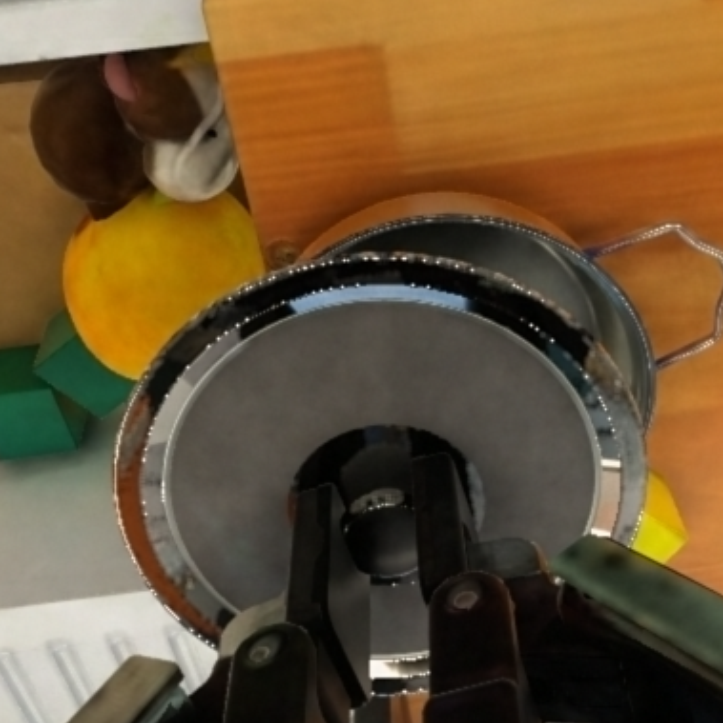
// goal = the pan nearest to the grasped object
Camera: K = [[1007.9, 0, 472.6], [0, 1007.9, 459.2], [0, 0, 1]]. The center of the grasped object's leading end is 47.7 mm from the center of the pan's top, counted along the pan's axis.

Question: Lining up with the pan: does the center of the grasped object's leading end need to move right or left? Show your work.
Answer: Leading end at (387, 498), pan at (448, 414)
Gap along the axis ≈ 47.7 mm
Pushed straight on, it lands at (383, 366)
Its miss has a component of 61.4 px left
Scale that way ≈ 4.32 px/mm
Offset = 61.4 / 4.32 = 14.2 mm
Final answer: right

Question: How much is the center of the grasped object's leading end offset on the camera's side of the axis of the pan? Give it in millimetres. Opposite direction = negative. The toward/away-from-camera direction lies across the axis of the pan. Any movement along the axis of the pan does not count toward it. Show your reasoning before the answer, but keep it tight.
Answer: Leading end at (387, 498), pan at (448, 414)
Gap along the axis ≈ 47.7 mm
Pushed straight on, it lands at (383, 366)
Its miss has a component of 52.0 px toward the camera
Scale that way ≈ 3.65 px/mm
Offset = 52.0 / 3.65 = 14.2 mm
Final answer: 14.2

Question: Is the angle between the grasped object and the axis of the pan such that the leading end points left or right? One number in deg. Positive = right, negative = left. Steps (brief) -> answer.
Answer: Leading end at (387, 498)
10 mm back along its center line: (388, 529)
If it were straight, that would be at (387, 532)
The difference has a component of 0.5 px right
At about 5.55 px/mm, that's 0.5 / 5.55 = 0.1 mm
Its back end leans asin(0.1 / 10) = 1° that way, so its leading end points left
Final answer: -1

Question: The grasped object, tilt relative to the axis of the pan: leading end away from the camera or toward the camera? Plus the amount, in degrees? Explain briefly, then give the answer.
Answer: Leading end at (387, 498)
10 mm back along its center line: (388, 529)
If it were straight, that would be at (387, 532)
The difference has a component of 2.8 px toward the camera
At about 4.22 px/mm, that's 2.8 / 4.22 = 0.7 mm
Its back end leans asin(0.7 / 10) = 4° that way, so its leading end points away from the camera
Final answer: 4 degrees away
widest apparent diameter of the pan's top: 424 px
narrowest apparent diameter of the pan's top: 352 px
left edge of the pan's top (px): (235, 429)
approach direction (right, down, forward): [-0.08, -0.59, 0.80]
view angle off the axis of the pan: 34 degrees
